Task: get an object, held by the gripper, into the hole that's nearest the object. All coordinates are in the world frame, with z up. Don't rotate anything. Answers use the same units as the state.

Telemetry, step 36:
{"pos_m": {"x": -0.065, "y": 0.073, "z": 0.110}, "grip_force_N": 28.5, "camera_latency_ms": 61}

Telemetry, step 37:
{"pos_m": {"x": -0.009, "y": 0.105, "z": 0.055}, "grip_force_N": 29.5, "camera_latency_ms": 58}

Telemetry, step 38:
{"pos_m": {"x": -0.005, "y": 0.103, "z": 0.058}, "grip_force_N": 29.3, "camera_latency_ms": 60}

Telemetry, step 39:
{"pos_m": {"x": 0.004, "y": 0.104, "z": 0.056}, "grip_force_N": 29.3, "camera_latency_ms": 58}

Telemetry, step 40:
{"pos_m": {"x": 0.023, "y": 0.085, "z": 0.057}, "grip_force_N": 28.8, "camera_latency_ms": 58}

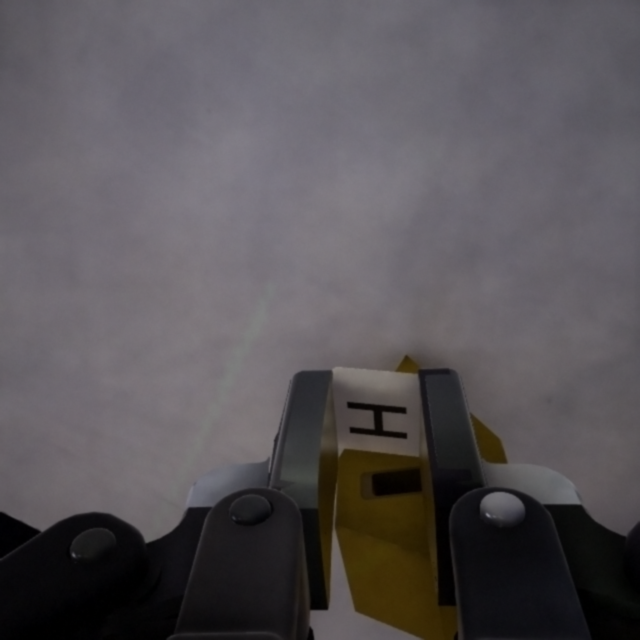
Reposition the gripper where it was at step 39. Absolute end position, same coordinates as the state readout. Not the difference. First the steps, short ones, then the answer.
Now at {"x": 0.023, "y": 0.085, "z": 0.057}
Move by {"x": -0.019, "y": 0.019, "z": -0.001}
x: 0.023 - 0.019 = 0.004
y: 0.085 + 0.019 = 0.104
z: 0.057 - 0.001 = 0.056
Answer: {"x": 0.004, "y": 0.104, "z": 0.056}

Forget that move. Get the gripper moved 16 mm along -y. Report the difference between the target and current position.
{"x": 0.000, "y": -0.016, "z": 0.000}
